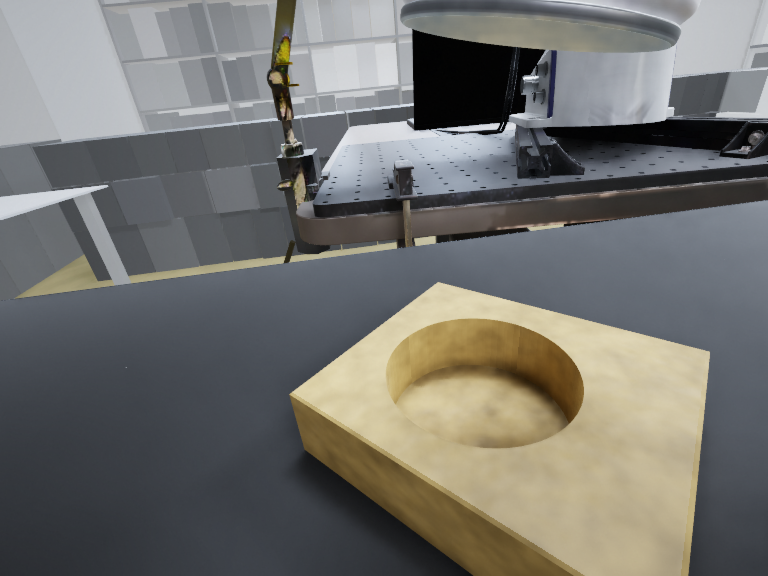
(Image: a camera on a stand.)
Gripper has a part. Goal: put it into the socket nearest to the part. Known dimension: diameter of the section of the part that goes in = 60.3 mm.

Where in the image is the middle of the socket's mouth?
(478, 369)
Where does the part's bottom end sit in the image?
(526, 37)
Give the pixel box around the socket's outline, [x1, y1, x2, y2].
[386, 318, 583, 448]
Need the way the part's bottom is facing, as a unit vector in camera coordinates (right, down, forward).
[-0.10, 0.86, 0.50]
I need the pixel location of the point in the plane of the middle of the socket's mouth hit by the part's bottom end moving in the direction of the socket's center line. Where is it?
(503, 356)
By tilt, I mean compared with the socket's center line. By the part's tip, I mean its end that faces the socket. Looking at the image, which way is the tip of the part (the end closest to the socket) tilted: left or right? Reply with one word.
left
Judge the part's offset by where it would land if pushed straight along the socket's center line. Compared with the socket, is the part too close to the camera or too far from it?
Too far
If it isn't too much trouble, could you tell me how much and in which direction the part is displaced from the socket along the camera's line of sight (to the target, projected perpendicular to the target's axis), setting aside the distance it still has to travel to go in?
7.9 mm away from the camera
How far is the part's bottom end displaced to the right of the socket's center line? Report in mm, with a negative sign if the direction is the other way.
7.9
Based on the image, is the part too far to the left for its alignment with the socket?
No
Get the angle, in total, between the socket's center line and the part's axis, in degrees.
11.4°
